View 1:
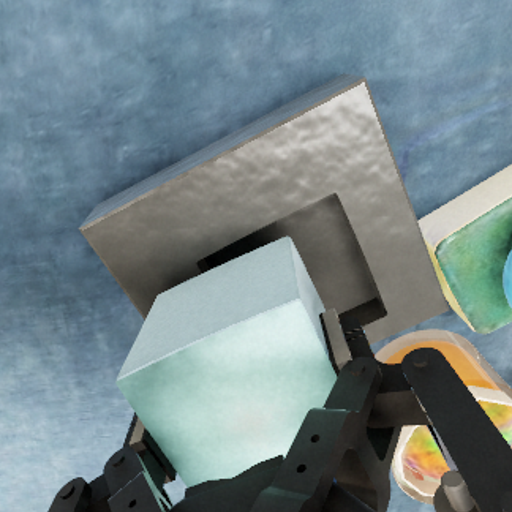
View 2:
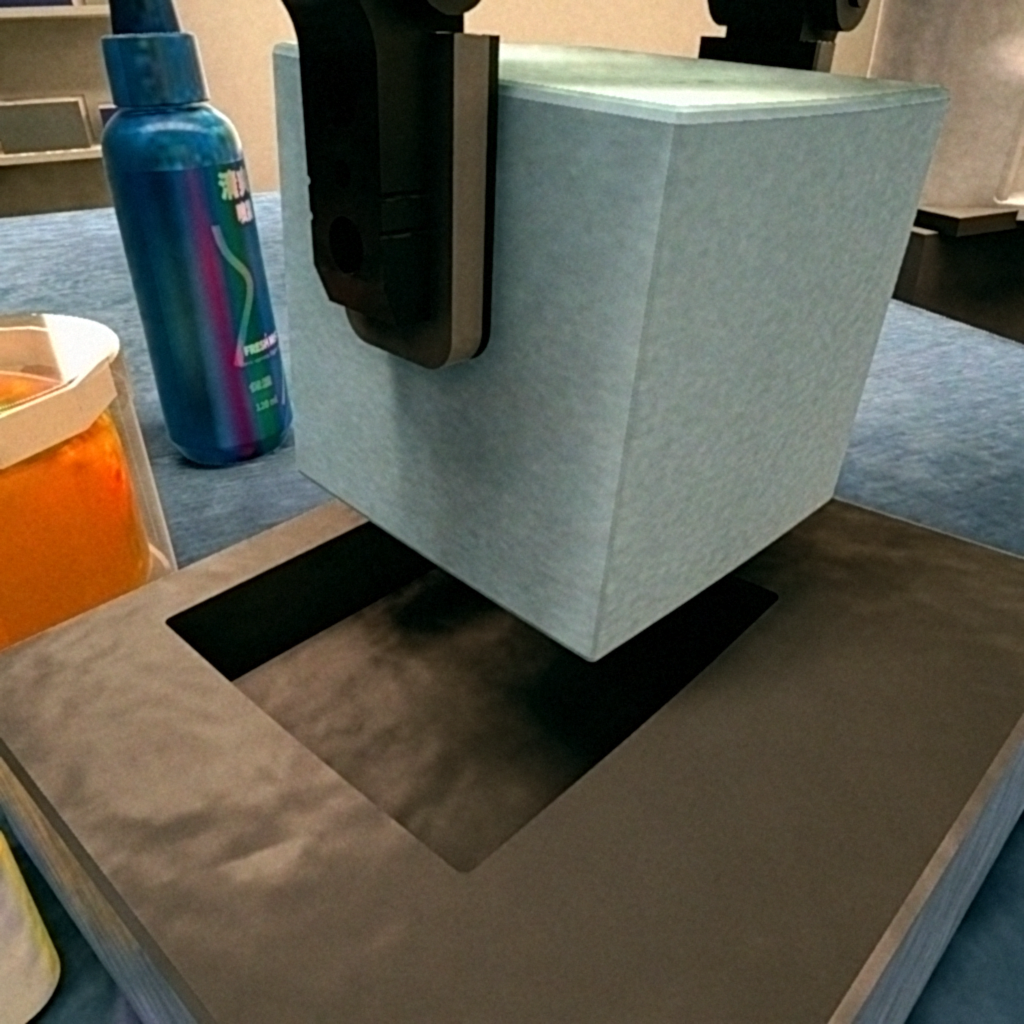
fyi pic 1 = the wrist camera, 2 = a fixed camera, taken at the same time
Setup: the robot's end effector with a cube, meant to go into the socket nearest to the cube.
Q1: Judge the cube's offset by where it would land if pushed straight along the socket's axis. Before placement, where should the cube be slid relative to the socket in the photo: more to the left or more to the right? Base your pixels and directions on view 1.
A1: It should be slid more to the right.
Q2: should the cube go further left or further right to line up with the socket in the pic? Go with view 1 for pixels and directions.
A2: further right
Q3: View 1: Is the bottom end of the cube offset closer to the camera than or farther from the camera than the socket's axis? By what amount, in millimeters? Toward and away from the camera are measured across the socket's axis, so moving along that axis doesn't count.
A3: farther, 6.9 mm
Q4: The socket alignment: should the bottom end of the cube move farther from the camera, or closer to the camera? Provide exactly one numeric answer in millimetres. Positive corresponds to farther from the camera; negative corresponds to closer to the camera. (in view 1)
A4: -6.9
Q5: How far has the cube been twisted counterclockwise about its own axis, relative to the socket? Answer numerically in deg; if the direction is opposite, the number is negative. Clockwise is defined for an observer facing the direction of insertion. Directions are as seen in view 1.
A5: -1
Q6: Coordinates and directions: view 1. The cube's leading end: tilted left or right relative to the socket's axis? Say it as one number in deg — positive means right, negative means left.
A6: 4
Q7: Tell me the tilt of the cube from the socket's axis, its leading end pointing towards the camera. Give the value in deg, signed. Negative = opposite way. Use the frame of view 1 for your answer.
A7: -4
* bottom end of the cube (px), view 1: x=253, y=324
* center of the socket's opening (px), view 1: x=296, y=288
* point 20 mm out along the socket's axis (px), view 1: x=302, y=308
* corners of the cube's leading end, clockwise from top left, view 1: x=156, y=293, x=288, y=233, x=347, y=353, x=223, y=401
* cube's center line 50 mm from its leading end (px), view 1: x=252, y=387
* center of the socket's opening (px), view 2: x=471, y=610
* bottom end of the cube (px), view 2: x=566, y=488
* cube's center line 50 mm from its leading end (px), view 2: x=596, y=207
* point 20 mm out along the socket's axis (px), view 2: x=463, y=508
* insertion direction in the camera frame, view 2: [0.04, 0.87, 0.49]
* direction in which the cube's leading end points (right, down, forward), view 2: [-0.06, 0.86, 0.51]
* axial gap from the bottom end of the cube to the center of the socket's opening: 12.8 mm
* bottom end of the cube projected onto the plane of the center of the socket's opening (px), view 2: x=566, y=548
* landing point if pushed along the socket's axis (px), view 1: x=251, y=311
